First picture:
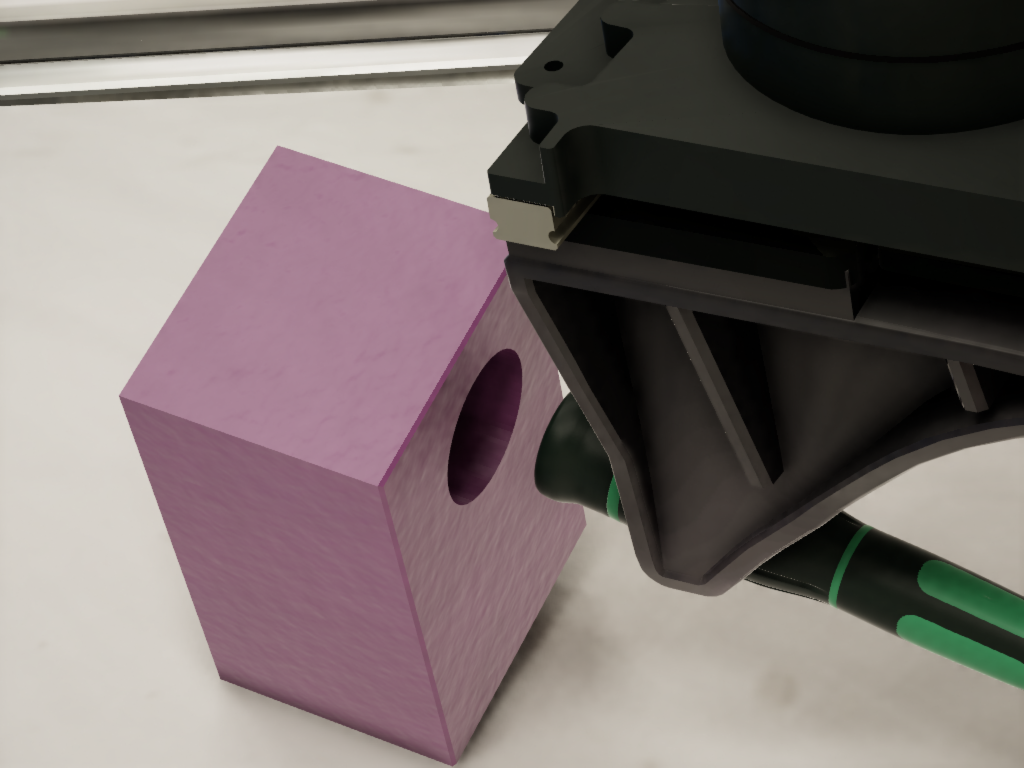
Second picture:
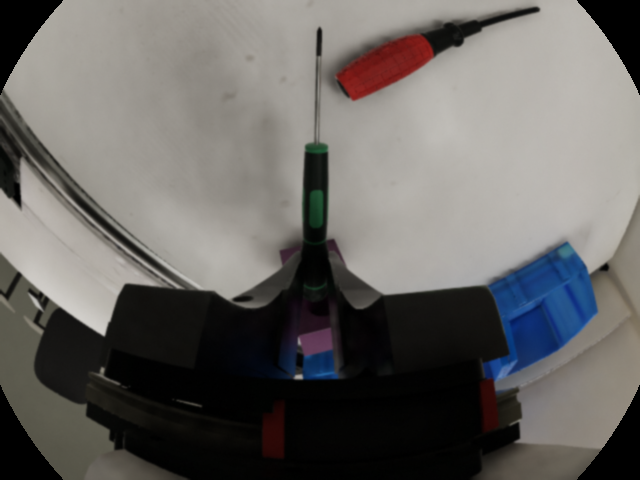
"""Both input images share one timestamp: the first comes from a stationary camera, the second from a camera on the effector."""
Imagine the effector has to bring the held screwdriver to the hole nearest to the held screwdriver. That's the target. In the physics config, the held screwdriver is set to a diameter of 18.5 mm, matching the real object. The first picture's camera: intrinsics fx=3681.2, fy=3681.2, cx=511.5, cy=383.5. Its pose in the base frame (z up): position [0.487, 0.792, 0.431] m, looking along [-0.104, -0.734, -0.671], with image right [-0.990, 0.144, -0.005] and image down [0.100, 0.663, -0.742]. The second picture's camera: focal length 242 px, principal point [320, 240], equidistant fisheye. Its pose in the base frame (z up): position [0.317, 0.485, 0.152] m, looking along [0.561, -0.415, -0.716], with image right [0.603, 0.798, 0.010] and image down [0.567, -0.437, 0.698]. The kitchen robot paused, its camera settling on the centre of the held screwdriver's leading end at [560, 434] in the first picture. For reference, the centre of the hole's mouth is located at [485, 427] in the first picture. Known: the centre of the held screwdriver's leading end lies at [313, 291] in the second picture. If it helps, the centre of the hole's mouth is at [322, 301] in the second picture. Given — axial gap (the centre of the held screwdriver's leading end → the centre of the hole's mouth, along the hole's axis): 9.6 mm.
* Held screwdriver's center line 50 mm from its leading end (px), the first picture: [863, 571]
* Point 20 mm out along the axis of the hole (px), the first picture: [608, 468]
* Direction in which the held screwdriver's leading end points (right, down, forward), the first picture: [-0.86, -0.39, 0.33]
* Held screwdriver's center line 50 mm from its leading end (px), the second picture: [314, 233]
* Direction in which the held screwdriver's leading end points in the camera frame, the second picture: [-0.03, 0.76, 0.65]
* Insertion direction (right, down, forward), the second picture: [0.04, 0.72, 0.70]
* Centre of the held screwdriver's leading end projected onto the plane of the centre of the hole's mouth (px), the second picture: [314, 299]
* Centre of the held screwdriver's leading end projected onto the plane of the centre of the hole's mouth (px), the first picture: [501, 414]

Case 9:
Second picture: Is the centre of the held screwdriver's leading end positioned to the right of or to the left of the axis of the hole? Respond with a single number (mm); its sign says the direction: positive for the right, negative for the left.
-5.2

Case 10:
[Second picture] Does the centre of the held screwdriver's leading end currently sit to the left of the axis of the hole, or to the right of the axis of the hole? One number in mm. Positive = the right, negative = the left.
-5.2

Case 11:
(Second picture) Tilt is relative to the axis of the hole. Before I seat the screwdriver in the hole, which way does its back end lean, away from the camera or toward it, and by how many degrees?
Away from the camera, by 4 degrees.

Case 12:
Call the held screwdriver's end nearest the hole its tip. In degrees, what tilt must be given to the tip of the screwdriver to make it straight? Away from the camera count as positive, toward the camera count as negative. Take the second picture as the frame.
+4°

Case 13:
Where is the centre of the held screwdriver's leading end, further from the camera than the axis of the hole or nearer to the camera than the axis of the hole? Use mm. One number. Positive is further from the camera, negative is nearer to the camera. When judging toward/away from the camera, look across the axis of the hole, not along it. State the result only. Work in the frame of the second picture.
+2.2

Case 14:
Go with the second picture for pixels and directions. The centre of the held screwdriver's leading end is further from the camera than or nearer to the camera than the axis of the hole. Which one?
Further

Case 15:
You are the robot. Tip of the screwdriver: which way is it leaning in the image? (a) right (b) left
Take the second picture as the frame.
b

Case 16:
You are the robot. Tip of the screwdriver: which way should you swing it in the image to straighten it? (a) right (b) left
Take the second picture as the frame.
a

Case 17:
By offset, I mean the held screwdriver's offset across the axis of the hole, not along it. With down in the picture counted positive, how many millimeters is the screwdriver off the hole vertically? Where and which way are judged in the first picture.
-2.5 mm

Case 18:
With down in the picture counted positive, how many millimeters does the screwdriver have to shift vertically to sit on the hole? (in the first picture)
2.5 mm
